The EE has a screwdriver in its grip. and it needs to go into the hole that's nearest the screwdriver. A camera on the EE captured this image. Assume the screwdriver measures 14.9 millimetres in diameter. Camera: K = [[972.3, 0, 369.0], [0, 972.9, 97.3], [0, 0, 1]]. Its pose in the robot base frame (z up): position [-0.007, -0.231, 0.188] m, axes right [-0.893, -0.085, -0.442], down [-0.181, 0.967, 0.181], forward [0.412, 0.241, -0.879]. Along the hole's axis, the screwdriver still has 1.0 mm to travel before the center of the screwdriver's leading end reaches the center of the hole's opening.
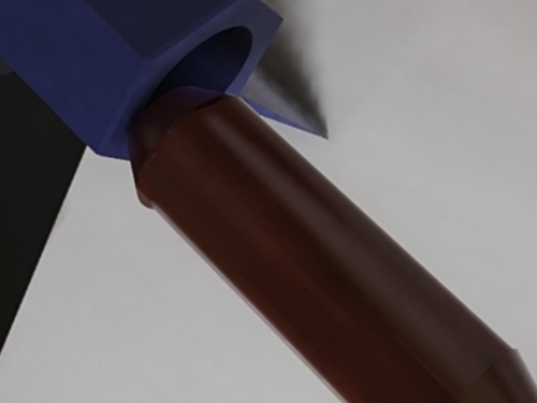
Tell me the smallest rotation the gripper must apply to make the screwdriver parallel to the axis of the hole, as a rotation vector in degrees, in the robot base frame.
[-4, -7, -7]
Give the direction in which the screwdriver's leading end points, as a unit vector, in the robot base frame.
[0.90, -0.41, -0.15]
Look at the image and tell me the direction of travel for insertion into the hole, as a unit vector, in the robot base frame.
[0.85, -0.52, 0.00]
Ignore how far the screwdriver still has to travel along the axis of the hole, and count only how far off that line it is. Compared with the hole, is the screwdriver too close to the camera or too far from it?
Too close
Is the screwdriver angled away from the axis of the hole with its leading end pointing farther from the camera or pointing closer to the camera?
Farther
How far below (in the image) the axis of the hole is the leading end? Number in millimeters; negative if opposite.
5.4
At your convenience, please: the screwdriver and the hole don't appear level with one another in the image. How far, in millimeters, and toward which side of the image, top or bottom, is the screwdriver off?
Toward the bottom, 5.4 mm
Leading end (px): [161, 118]
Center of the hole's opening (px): [197, 83]
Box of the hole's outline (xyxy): [139, 25, 252, 139]
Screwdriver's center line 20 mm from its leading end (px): [287, 242]
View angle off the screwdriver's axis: 58 degrees
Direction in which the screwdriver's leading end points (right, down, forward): [-0.70, -0.59, 0.40]
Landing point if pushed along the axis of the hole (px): [154, 112]
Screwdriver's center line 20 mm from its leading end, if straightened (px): [293, 250]
